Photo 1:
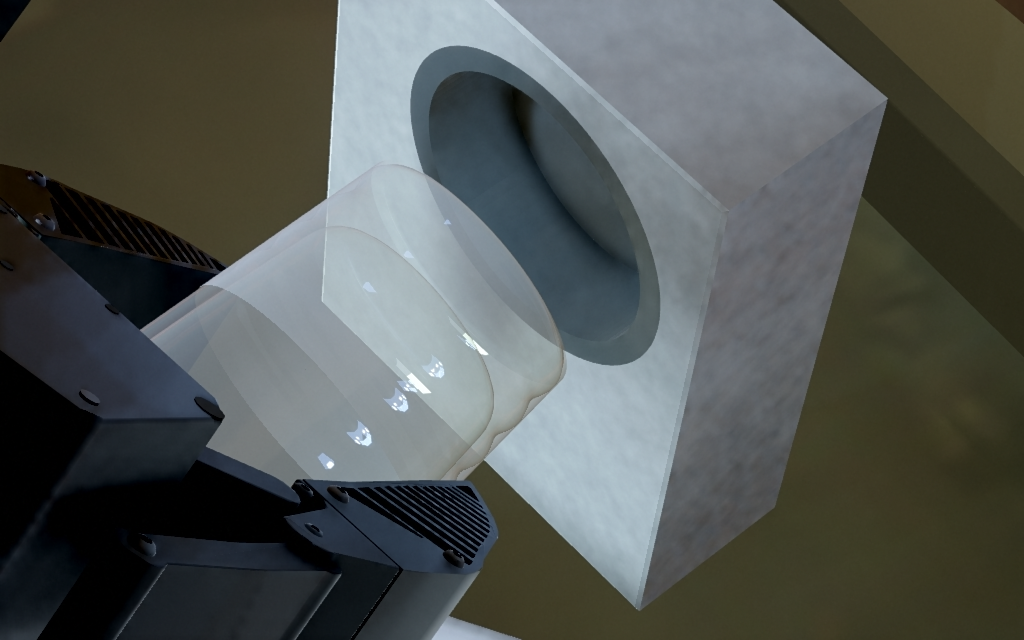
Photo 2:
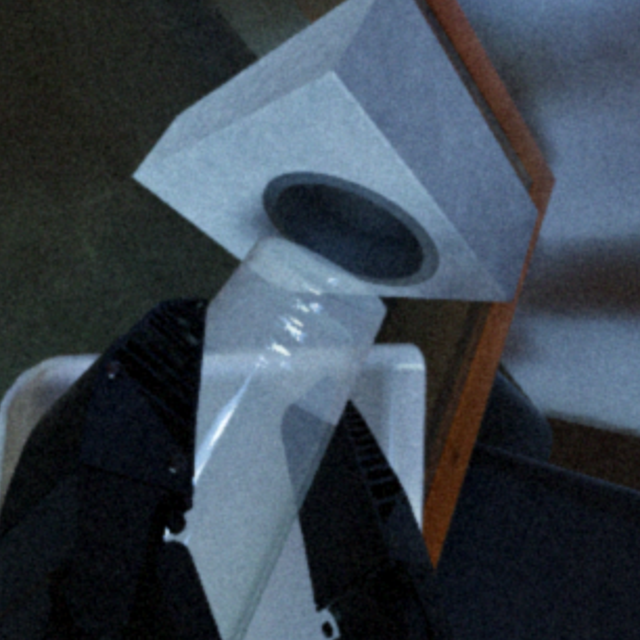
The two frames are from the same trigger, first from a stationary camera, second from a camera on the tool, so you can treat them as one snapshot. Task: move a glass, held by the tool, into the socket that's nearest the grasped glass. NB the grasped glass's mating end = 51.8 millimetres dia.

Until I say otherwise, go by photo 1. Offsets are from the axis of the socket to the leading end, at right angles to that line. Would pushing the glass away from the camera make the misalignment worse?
Yes

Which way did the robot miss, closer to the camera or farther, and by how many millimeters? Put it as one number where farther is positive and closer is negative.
+3.2 mm

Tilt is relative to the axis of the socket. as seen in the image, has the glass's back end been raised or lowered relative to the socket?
it's been lowered.

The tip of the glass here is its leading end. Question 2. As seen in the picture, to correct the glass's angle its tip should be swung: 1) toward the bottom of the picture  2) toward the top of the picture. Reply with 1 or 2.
1

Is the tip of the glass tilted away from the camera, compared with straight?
No

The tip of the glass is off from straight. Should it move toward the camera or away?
away

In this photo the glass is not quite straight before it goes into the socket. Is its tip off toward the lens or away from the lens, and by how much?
Toward the lens, 8°

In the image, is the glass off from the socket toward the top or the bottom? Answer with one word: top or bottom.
bottom
